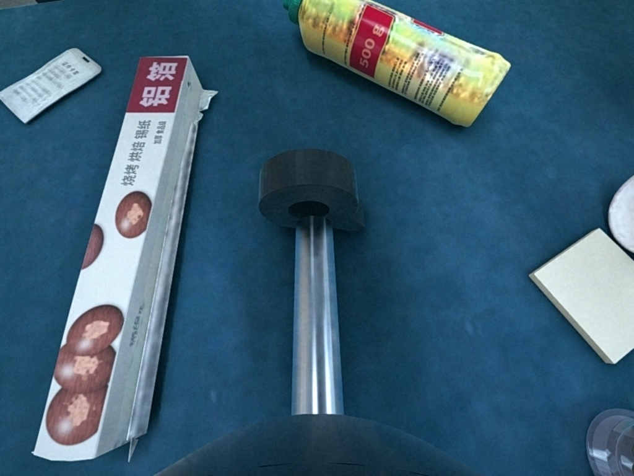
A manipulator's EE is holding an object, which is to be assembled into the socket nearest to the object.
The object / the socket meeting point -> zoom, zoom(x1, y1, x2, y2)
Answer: zoom(210, 150, 410, 350)
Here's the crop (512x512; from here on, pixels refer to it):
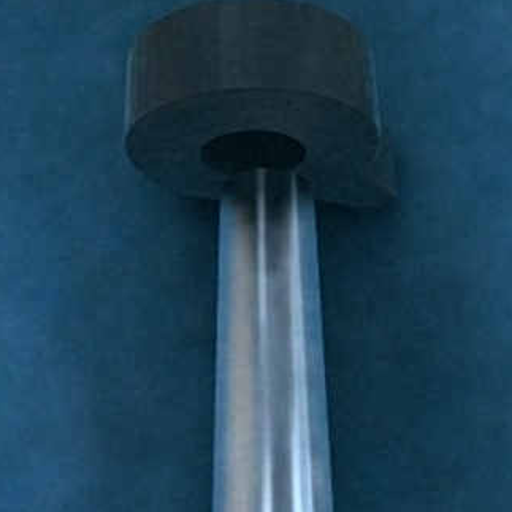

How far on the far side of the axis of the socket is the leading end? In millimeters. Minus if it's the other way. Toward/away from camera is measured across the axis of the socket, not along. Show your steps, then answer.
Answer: Leading end at (267, 195), socket at (253, 155)
Gap along the axis ≈ 5.7 mm
Pushed straight in, it lands at (266, 177)
Its miss has a component of 22.8 px further from the camera
Scale that way ≈ 1.42 px/mm
Offset = 22.8 / 1.42 = 16.1 mm
=> +16.1

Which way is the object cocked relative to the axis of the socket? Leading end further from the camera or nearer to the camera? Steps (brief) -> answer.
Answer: If it were straight, the object would be seen about 68° from end-on
It's seen about 55° from end-on
Its rear end leans 68 - 55 = 13° nearer to the camera, so its leading end points further from the camera
=> Further
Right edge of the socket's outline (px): (306, 153)
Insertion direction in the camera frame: [-0.03, -0.94, 0.34]
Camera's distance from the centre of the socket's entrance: 20.5 cm
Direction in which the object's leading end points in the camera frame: [-0.02, -0.84, 0.54]
